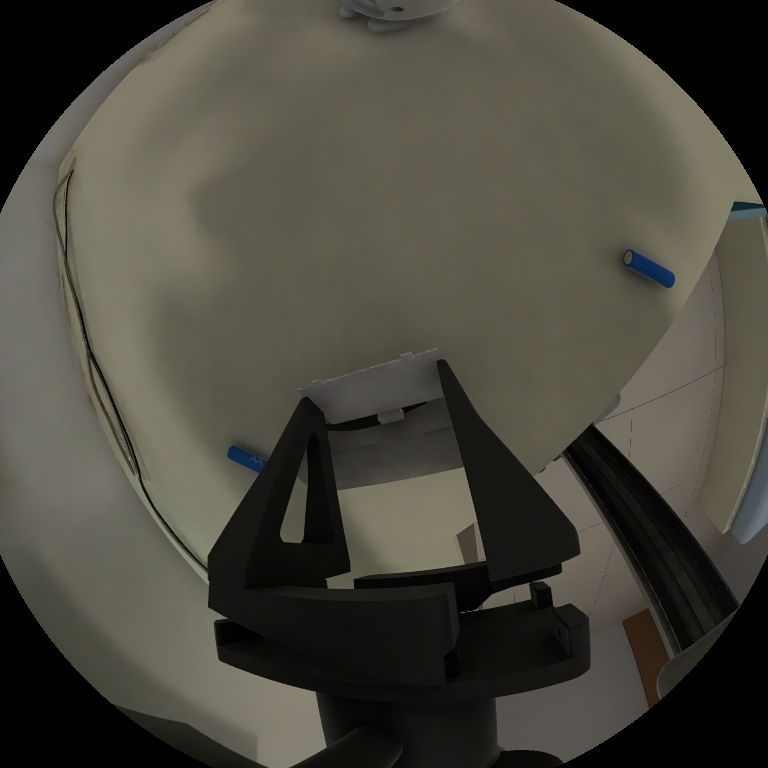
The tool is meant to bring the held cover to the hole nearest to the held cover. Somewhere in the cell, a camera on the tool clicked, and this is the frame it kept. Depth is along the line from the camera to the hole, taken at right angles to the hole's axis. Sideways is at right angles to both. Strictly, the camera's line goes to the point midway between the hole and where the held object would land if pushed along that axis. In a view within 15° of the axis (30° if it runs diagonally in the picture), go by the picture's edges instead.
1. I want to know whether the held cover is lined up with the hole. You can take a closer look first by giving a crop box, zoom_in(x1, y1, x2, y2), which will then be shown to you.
zoom_in(230, 260, 560, 590)
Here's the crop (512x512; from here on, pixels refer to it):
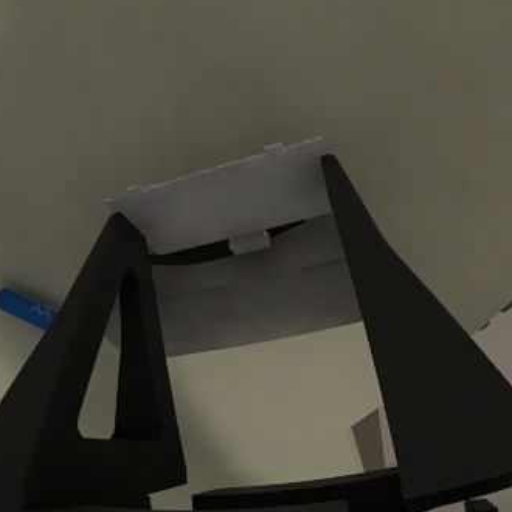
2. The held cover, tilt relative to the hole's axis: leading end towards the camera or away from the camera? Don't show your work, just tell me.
away
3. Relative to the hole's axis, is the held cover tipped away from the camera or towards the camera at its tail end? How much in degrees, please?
10.4° towards
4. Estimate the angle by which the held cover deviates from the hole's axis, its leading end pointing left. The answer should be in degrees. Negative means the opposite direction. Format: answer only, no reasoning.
-4.6
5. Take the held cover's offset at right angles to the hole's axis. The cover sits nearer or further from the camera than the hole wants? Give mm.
Nearer, 12.3 mm.
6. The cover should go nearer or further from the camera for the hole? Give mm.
Further, 12.3 mm.
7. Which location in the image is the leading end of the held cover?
(252, 244)
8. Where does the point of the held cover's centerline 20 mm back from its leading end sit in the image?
(228, 209)
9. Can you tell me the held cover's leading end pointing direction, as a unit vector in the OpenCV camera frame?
[0.34, 0.55, 0.76]
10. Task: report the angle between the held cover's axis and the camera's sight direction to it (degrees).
34.1
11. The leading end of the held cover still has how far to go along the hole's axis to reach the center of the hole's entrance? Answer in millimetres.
4.4 mm
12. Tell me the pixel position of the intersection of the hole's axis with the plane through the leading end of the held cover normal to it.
(205, 239)
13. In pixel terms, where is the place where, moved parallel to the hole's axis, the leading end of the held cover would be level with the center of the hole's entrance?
(257, 252)
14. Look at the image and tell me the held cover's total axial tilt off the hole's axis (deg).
11.4
